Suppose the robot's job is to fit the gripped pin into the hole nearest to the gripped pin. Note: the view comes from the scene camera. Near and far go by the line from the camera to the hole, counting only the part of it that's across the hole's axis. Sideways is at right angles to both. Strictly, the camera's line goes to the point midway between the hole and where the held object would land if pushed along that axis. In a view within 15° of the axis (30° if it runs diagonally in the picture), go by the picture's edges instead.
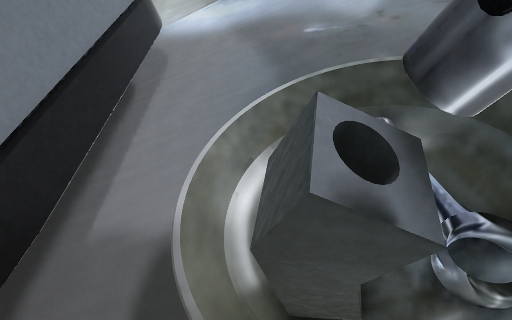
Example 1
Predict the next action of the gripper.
Swing the gripped pin's tail end 4° away from the camera, pivoting on its leading end. Then push it straight in.
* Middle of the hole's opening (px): [366, 150]
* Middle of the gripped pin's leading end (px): [438, 83]
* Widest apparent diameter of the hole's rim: 81 px
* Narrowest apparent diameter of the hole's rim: 46 px
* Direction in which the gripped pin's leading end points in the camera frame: [-0.33, 0.52, 0.79]
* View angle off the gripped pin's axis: 67°
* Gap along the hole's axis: 30.1 mm
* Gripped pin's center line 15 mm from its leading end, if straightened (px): [492, 34]
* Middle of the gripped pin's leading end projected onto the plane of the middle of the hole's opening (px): [366, 149]
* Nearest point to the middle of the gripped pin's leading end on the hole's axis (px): [439, 84]
